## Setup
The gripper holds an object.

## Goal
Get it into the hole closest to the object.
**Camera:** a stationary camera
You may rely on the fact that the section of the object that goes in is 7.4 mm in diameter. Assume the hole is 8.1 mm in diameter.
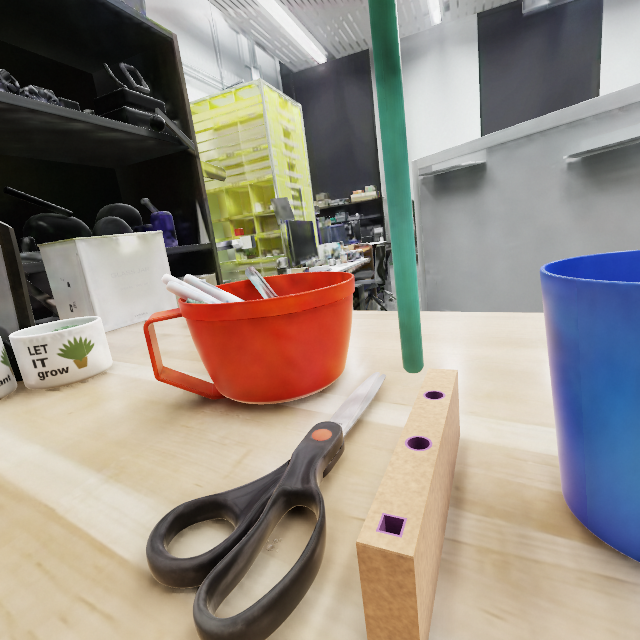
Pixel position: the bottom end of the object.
(413, 369)
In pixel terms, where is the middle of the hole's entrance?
(418, 443)
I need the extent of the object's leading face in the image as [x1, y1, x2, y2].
[403, 365, 424, 374]
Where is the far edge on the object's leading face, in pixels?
(413, 365)
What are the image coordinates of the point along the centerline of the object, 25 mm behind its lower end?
(407, 302)
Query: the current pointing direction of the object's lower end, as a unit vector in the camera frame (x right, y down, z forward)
[0.15, 0.95, 0.29]
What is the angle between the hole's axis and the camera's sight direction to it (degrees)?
57
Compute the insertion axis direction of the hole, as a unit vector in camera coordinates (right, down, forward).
[0.12, 0.96, 0.23]
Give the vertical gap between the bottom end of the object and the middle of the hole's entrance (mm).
27.6
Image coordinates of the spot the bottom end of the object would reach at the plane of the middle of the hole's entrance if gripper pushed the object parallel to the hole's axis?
(418, 438)
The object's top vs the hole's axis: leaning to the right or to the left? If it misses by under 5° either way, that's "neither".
neither
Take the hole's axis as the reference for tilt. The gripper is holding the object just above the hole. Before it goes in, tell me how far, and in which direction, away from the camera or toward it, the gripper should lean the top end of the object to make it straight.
4 degrees, away from the camera
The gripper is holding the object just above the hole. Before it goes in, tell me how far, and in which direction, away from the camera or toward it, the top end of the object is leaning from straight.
4 degrees, toward the camera
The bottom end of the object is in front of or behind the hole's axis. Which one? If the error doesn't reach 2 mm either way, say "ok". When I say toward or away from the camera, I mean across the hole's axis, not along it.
Behind
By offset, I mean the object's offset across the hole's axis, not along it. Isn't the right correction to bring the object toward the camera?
Yes
